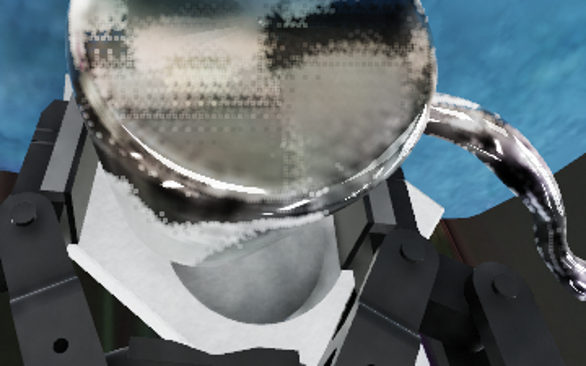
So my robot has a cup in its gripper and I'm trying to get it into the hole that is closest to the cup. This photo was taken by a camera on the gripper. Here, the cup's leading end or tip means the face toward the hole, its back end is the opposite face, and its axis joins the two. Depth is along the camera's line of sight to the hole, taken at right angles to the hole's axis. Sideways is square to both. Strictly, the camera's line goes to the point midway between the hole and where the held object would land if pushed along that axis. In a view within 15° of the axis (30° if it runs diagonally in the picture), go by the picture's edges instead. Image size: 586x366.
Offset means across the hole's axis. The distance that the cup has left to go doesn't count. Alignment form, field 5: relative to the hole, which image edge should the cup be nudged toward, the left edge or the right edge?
Right edge
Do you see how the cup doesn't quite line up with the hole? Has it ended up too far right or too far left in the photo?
It's ended up too far left.
